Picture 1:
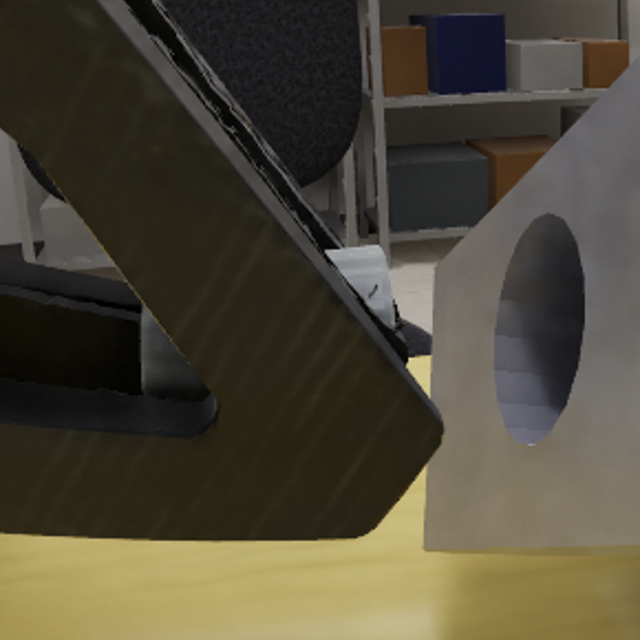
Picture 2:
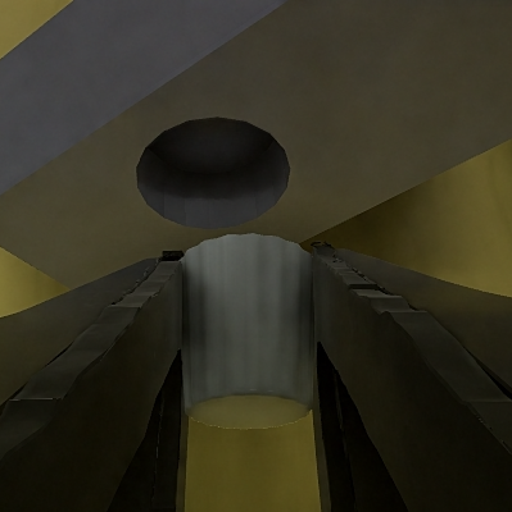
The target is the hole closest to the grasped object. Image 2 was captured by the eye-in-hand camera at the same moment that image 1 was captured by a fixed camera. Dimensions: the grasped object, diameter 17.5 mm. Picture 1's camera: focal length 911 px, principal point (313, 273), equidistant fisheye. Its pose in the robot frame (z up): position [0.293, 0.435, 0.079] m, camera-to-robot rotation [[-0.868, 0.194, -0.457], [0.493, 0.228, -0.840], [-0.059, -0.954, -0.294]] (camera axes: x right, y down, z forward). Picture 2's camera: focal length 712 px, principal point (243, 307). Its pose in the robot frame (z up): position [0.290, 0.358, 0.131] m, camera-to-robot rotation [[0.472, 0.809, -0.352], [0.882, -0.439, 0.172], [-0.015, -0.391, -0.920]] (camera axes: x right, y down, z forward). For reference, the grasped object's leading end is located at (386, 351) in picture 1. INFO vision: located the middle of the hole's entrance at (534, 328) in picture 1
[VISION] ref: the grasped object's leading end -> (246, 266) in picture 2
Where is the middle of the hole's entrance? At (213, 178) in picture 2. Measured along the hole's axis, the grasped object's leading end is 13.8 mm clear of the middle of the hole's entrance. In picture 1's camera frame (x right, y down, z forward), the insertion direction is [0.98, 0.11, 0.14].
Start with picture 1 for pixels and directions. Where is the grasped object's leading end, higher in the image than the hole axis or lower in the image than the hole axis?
Lower
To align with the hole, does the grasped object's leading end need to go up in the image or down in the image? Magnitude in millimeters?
Up, 3.2 mm
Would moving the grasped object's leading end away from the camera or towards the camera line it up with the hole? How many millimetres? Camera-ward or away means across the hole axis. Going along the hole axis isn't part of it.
Away, 2.4 mm
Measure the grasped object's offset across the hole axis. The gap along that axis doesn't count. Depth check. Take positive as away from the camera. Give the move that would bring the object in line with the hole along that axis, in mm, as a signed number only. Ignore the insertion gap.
+2.4
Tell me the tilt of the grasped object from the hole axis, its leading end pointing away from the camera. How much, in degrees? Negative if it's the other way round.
-6.9
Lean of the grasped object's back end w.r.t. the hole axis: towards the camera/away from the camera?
Away
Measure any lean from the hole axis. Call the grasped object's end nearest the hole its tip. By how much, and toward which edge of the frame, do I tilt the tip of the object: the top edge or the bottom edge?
8.2° toward the bottom edge
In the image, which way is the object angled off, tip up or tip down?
Tip up
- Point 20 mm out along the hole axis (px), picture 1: (312, 305)
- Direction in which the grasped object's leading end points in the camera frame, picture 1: [1.00, -0.04, 0.03]
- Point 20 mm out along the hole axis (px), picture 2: (221, 297)
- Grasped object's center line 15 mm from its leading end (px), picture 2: (247, 378)
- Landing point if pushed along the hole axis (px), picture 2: (238, 187)
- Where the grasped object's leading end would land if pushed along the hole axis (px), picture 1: (541, 365)
